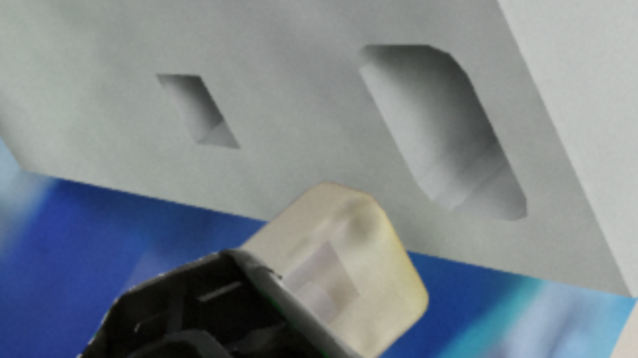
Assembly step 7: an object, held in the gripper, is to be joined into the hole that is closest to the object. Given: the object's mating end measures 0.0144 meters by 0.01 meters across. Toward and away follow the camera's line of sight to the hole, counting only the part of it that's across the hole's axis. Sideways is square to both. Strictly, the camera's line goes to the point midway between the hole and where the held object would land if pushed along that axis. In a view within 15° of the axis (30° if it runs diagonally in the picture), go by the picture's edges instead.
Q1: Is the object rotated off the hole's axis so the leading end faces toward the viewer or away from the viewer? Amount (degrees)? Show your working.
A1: Leading end at (381, 236)
10 mm back along its center line: (304, 305)
If it were straight, that would be at (307, 303)
The difference has a component of 3.7 px away from the viewer
At about 4.12 px/mm, that's 3.7 / 4.12 = 0.9 mm
Its tail end leans asin(0.9 / 10) = 5° that way, so its leading end points toward the viewer
So: toward, 5 degrees
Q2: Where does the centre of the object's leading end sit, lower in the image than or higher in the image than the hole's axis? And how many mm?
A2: lower, 3.3 mm
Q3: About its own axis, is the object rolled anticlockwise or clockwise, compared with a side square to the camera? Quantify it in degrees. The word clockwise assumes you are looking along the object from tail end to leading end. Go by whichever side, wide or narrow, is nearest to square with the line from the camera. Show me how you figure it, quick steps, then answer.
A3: Across its leading end, its midline runs from (349, 177) to (412, 291)
Square to the camera, that would run from (330, 180) to (433, 292)
So it's rolled about 34° clockwise
So: clockwise, 34 degrees
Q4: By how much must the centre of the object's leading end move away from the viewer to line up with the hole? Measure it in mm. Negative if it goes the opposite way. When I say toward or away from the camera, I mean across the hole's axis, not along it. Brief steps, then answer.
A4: Leading end at (381, 236), hole at (440, 132)
Gap along the axis ≈ 7.1 mm
Pushed straight in, it lands at (431, 190)
Its miss has a component of 45.8 px away from the viewer
Scale that way ≈ 5.49 px/mm
Offset = 45.8 / 5.49 = 8.3 mm
So: -8.3
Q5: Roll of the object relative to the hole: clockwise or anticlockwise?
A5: clockwise
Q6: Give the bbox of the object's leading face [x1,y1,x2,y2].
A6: [320, 168, 443, 304]
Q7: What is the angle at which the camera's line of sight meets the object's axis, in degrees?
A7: 69 degrees
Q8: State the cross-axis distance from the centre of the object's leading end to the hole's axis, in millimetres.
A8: 9.0 mm
